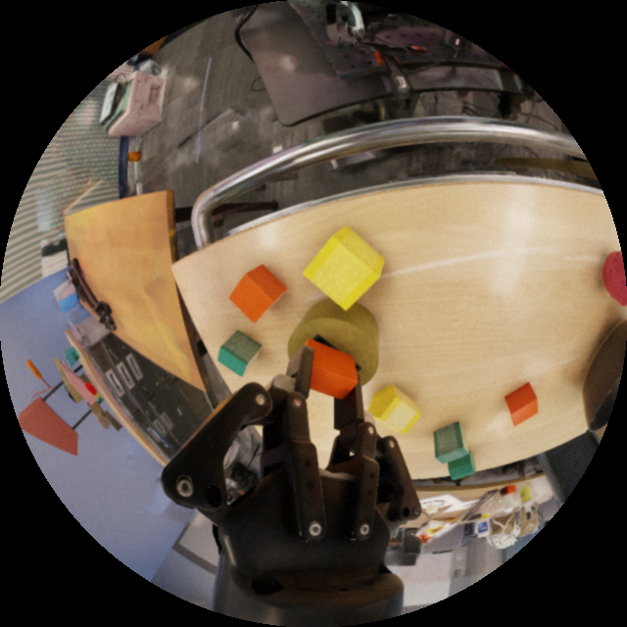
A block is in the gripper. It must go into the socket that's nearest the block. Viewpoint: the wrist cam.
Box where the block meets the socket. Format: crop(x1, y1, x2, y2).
crop(270, 290, 400, 420)
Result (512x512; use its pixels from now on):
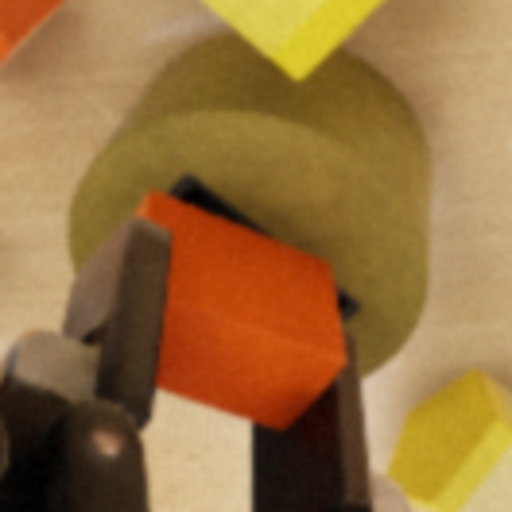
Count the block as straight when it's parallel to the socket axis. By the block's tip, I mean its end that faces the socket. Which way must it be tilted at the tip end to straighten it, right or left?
right
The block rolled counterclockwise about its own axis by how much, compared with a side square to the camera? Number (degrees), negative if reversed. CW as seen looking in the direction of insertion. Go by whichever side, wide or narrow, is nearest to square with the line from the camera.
-27.4
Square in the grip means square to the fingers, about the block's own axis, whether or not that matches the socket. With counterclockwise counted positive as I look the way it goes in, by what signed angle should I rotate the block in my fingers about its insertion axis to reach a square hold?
-8.9°
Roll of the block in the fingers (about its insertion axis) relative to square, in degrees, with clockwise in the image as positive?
-8.9°
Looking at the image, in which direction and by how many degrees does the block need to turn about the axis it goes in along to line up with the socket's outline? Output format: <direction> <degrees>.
clockwise 8.8
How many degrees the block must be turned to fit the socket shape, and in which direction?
8.8° clockwise
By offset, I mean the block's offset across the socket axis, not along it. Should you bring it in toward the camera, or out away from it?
Out away from it
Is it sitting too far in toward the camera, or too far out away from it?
Too far in toward the camera
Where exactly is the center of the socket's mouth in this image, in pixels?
(240, 275)
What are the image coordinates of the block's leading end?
(220, 259)
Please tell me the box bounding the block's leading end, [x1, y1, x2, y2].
[107, 185, 332, 322]
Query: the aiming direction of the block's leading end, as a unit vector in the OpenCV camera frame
[0.06, -0.50, 0.86]
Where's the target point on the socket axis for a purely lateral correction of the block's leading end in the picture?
(235, 290)
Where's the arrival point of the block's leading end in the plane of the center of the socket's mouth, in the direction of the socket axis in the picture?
(225, 244)
